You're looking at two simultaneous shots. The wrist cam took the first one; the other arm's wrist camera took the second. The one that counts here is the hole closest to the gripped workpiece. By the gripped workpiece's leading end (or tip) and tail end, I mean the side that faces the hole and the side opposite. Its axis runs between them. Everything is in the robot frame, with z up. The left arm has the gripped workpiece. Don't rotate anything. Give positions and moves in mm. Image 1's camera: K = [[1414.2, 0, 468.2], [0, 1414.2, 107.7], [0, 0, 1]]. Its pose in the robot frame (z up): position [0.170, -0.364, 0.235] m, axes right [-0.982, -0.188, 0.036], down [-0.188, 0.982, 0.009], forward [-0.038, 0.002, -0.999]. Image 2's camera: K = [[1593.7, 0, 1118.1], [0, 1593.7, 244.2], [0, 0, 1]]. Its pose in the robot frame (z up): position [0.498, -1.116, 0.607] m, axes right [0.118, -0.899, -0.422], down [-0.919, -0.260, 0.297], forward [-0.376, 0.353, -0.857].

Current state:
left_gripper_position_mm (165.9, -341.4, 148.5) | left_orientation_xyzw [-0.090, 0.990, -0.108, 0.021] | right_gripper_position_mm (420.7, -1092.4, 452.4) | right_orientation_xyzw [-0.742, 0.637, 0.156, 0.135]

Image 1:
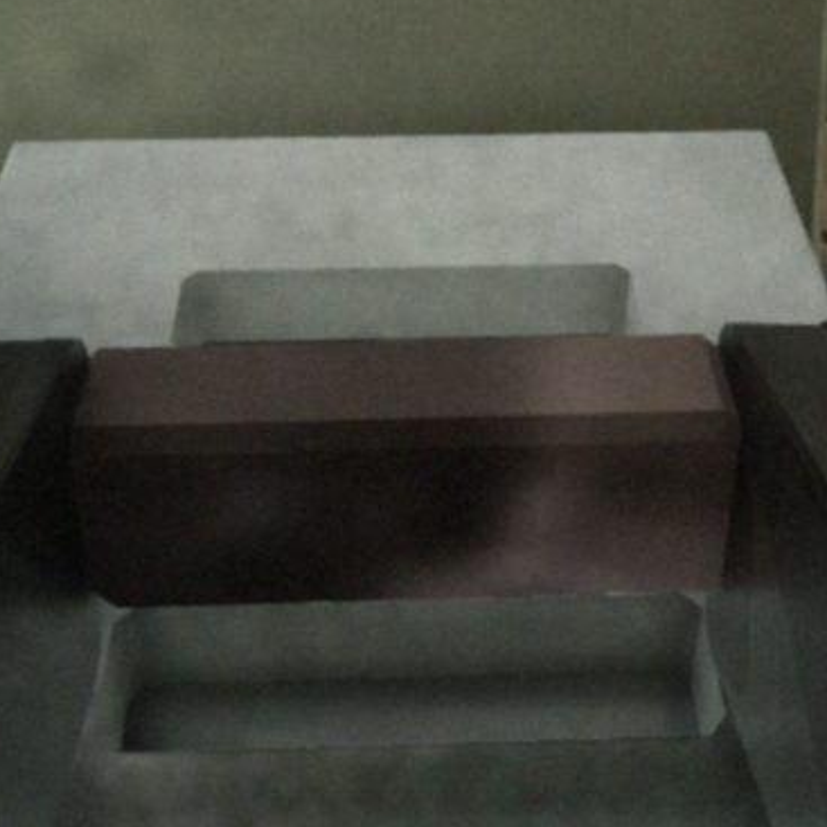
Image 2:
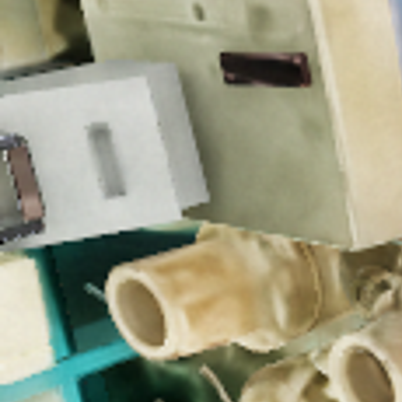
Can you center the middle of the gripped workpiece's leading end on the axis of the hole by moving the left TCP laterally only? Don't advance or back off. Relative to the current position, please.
(0.3, 0.3, 0.4)
